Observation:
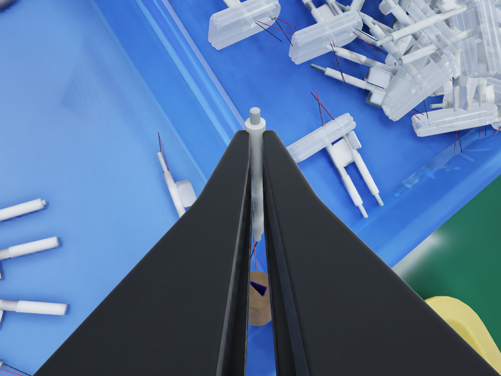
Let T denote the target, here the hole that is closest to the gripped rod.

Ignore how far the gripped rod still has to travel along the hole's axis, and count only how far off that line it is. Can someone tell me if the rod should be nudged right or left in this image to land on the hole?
It should be nudged right.
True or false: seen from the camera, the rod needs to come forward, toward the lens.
True
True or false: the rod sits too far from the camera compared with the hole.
True
